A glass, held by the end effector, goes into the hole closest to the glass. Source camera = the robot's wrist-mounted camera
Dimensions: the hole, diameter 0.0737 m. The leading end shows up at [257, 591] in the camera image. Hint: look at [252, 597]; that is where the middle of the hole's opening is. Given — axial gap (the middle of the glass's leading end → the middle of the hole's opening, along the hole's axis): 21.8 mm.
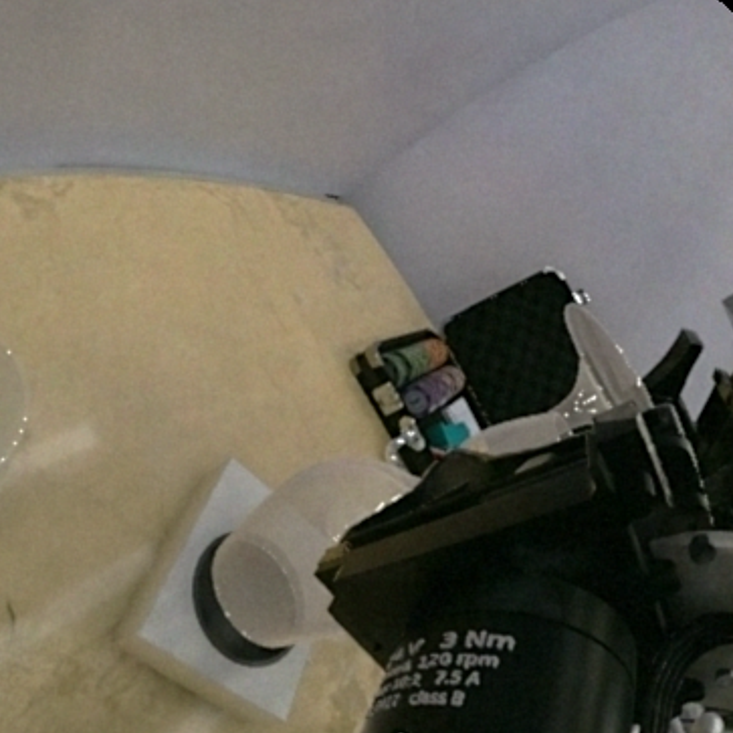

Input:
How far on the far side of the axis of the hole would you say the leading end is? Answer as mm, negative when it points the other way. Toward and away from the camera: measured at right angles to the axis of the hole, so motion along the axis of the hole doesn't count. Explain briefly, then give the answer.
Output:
Leading end at [257, 591], hole at [252, 597]
Gap along the axis ≈ 21.8 mm
Pushed straight in, it lands at [234, 598]
Its miss has a component of 17.9 px closer to the camera
Scale that way ≈ 1.39 px/mm
Offset = 17.9 / 1.39 = 12.9 mm
Final answer: -12.9
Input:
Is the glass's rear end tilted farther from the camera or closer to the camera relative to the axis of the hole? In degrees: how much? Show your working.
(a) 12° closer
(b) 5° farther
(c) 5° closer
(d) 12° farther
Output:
If it were straight, the glass would be seen about 40° from end-on
It's seen about 52° from end-on
Its rear end leans 52 - 40 = 12° farther from the camera, so its leading end points closer to the camera
Final answer: d
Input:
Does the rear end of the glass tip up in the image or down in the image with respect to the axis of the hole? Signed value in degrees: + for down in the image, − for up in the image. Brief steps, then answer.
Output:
Leading end at [257, 591]
50 mm back along its center line: [331, 550]
If it were straight, that would be at [325, 569]
The difference has a component of 17.1 px up in the image
At about 2.18 px/mm, that's 17.1 / 2.18 = 7.8 mm
Its rear end leans asin(7.8 / 50) = 9° that way, so its leading end points down in the image
Final answer: -9
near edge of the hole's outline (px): [200, 614]
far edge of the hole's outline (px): [296, 583]
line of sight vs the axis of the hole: 39°
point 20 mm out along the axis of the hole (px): [274, 591]
